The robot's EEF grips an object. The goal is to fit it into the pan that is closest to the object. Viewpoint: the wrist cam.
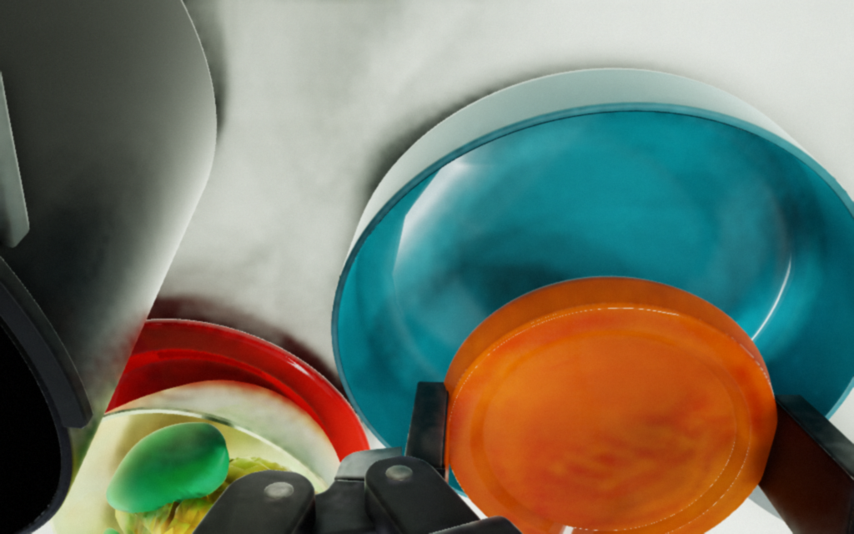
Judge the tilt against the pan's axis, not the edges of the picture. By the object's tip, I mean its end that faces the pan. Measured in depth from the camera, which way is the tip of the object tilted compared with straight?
Away from the camera

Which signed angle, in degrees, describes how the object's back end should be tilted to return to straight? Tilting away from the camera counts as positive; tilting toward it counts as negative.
+4.4°

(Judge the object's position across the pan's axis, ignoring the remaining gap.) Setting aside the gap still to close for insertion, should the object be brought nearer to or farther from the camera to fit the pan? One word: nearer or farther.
nearer

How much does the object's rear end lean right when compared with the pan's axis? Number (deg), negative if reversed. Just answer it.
2.2

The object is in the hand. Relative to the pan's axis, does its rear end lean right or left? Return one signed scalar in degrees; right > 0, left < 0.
2.2
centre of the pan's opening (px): (592, 351)
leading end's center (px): (597, 410)
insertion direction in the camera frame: [0.07, -0.56, 0.83]
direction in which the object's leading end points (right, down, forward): [0.05, -0.49, 0.87]
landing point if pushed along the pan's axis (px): (596, 400)
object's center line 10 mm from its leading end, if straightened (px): (603, 444)
